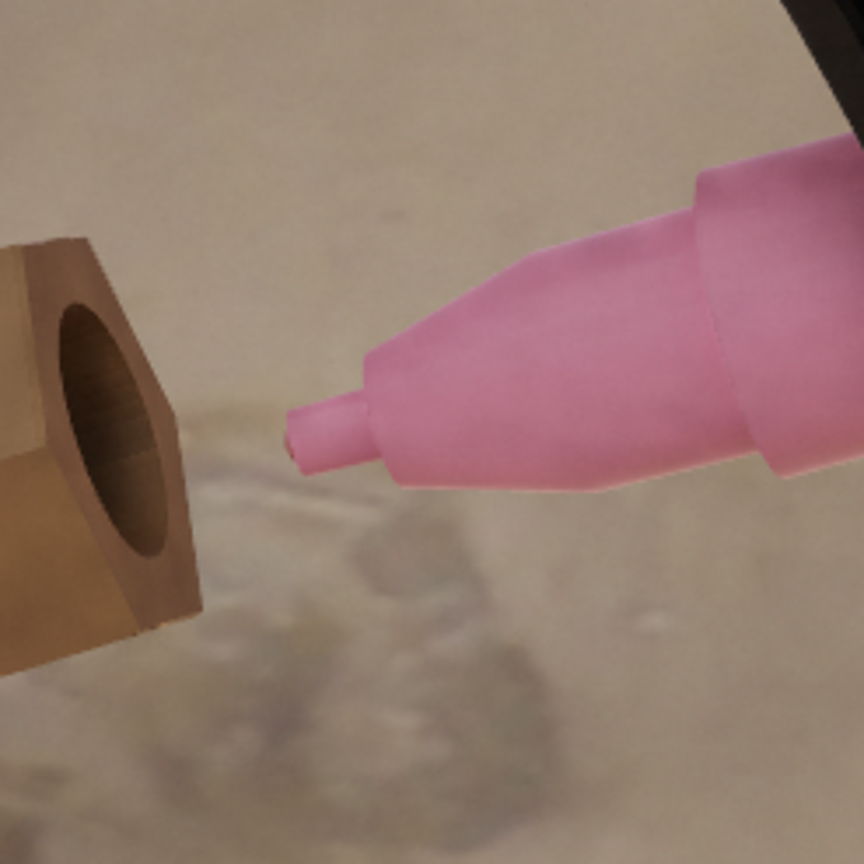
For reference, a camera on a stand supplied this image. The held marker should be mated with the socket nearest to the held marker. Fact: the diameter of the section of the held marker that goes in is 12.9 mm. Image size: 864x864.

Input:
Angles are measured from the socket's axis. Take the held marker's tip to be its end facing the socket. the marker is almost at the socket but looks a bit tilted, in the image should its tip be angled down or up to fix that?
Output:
its tip should be angled down.
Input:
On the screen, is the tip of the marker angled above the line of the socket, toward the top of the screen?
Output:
Yes
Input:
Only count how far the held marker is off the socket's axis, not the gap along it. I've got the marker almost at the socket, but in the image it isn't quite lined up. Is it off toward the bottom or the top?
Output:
bottom
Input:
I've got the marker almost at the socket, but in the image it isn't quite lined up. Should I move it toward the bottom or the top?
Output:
top
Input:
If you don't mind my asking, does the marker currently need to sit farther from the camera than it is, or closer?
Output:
farther
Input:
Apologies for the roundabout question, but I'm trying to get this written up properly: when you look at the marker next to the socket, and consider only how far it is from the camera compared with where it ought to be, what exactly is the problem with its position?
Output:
It's too close to the camera
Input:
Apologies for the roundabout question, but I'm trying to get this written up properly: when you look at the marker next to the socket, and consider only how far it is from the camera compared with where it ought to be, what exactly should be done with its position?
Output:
Move it farther from the camera
